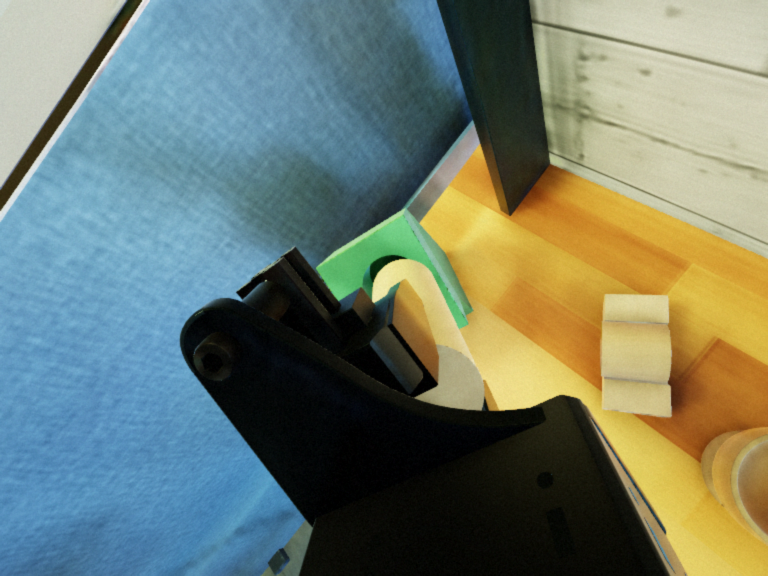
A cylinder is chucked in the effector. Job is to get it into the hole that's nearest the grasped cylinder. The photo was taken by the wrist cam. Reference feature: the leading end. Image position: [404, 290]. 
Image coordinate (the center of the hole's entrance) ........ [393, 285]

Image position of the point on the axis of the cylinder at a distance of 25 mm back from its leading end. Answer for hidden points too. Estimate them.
[408, 308]
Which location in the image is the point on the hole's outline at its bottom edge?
[392, 314]
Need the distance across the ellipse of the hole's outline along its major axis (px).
62
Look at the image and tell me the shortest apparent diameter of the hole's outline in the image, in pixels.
59
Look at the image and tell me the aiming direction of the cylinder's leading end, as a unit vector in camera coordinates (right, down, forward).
[-0.01, -0.29, 0.96]
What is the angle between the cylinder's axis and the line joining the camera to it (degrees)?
18
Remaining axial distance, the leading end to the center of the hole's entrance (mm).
Hard to tell when looking along the axis: about 4 to 25 mm. A side view would help.
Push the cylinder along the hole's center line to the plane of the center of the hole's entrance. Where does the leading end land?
[405, 283]
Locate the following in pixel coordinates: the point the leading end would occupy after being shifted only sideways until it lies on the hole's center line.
[391, 291]
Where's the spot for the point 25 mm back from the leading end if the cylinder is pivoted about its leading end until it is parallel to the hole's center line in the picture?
[402, 306]
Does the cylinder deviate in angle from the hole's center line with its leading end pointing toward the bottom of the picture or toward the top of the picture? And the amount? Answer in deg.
2° up
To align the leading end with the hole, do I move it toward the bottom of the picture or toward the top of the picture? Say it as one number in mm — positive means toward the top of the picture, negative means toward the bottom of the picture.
-0.9
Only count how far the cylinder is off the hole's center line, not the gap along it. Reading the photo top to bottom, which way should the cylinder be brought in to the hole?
Toward the bottom
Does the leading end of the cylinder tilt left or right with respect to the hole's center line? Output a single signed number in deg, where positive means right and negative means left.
-5
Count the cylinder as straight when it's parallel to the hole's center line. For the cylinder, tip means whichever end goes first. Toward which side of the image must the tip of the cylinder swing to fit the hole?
Right
